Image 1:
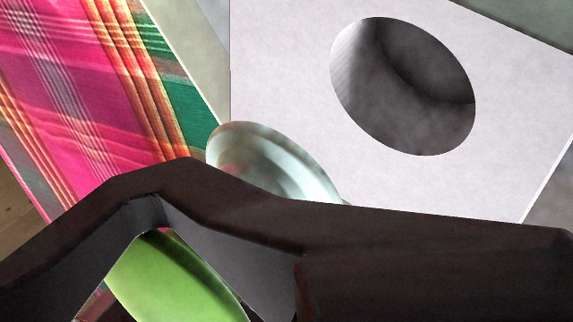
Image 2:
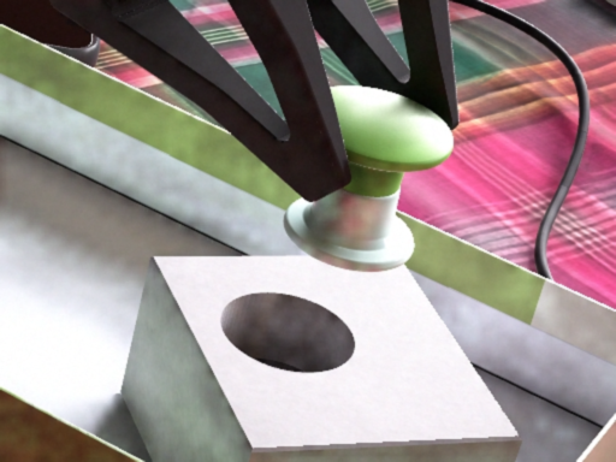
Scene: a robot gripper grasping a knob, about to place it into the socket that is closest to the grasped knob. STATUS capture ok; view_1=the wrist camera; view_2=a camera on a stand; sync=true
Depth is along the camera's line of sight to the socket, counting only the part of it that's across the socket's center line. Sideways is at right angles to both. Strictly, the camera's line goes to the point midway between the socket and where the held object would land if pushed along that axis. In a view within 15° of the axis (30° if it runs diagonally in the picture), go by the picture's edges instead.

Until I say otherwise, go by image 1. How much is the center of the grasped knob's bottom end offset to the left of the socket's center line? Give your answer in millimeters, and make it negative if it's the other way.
4.7
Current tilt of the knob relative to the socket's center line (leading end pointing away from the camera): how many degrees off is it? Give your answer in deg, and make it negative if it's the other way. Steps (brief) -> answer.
Leading end at (276, 186)
30 mm back along its center line: (167, 304)
If it were straight, that would be at (166, 303)
The difference has a component of 0.4 px nearer to the camera
At about 1.91 px/mm, that's 0.4 / 1.91 = 0.2 mm
Its rear end leans asin(0.2 / 30) = 0° that way
Answer: 0
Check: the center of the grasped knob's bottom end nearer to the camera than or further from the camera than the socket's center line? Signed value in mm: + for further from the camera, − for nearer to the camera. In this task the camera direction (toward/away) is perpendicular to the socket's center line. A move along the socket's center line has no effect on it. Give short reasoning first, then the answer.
Image 1: leading end at (276, 186), socket at (397, 90)
Image 2: leading end at (347, 236), socket at (287, 331)
Let g be the gap along the axis, d the offset away from image 1's camera, and s the offset to the right in image 1
s ≈ -4.7 mm
In image 1 it looks 27.7 mm out along the axis: 0.72 g + 0.7 d + 0.02 s = 27.7
In image 2 it looks 7.7 mm across the axis (right is positive): 0.99 d - 0.13 s = 7.7
Solving: g = 31.6 mm, d = 7.2 mm
Answer: 7.2
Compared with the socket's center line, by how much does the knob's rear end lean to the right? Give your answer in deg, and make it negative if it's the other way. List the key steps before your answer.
Leading end at (276, 186)
30 mm back along its center line: (167, 304)
If it were straight, that would be at (166, 303)
The difference has a component of 0.8 px to the right
At about 6.24 px/mm, that's 0.8 / 6.24 = 0.1 mm
Its rear end leans asin(0.1 / 30) = 0° that way
Answer: 0
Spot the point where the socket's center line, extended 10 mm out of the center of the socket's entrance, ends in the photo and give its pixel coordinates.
(372, 118)
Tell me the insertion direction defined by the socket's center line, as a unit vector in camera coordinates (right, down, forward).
[0.58, -0.60, 0.55]
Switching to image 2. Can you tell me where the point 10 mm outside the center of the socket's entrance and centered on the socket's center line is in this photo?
(297, 297)
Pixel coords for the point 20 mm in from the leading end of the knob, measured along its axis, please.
(367, 162)
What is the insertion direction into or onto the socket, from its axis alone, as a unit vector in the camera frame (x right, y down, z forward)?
[-0.22, 0.84, 0.50]
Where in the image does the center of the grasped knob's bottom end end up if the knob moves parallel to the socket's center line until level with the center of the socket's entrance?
(317, 348)
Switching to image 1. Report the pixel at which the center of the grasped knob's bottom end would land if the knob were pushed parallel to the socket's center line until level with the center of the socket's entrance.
(364, 93)
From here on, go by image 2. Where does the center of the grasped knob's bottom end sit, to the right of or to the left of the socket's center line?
Right
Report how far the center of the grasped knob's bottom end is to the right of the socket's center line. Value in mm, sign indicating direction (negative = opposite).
7.8
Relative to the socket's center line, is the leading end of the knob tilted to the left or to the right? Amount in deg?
0 degrees
